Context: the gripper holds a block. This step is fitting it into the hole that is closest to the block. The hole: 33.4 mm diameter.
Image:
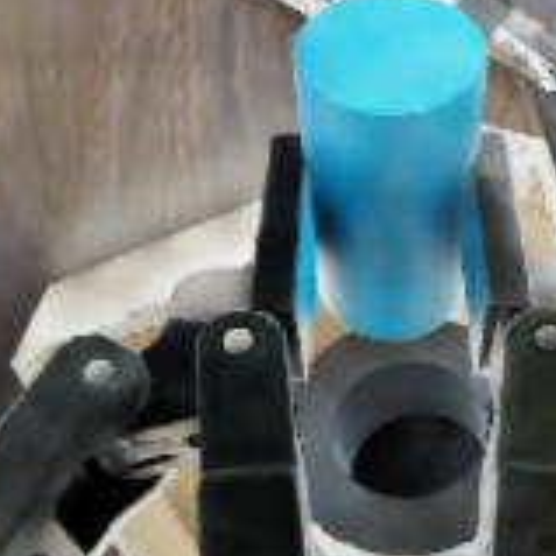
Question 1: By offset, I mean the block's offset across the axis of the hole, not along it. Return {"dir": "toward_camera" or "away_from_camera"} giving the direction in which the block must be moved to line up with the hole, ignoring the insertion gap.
{"dir": "toward_camera"}
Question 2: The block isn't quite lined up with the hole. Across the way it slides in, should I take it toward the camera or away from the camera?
toward
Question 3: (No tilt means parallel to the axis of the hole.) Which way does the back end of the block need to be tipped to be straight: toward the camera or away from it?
The back end needs to be tipped away from the camera.
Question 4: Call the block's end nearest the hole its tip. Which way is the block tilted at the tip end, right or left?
Left
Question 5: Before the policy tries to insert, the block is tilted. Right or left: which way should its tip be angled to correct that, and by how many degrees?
Right, 6 degrees
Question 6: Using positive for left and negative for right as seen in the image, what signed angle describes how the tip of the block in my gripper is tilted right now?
6°
